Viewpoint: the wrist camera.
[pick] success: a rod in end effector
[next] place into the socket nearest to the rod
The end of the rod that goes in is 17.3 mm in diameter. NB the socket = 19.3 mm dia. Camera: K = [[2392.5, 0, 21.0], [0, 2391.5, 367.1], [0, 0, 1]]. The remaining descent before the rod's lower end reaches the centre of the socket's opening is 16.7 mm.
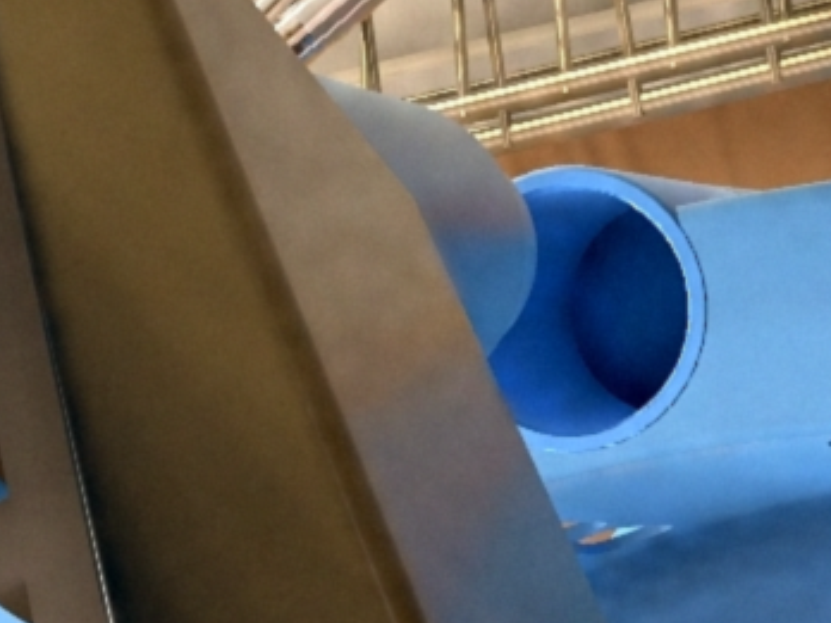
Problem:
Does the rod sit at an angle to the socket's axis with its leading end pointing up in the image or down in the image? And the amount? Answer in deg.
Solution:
up, 1°

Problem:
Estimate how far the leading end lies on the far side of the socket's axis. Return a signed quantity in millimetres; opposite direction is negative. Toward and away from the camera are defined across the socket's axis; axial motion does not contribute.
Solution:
4.9

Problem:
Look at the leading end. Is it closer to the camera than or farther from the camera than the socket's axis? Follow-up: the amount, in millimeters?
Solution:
farther, 4.9 mm

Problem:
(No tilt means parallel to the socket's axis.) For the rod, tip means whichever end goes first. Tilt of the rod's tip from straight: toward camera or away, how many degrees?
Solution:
Away, 13°

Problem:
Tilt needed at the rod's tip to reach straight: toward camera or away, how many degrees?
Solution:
Toward, 13°

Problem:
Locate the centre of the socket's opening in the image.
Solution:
(565, 310)

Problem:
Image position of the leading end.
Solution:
(421, 254)

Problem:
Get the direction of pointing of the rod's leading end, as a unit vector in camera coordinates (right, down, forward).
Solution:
[0.36, -0.05, 0.93]

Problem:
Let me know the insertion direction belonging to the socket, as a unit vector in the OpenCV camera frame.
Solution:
[0.55, -0.03, 0.83]

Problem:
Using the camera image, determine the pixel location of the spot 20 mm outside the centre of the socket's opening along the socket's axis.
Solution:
(465, 314)

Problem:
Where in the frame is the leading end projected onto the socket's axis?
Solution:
(483, 313)

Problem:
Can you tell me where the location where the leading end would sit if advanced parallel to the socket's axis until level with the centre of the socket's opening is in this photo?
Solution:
(507, 256)
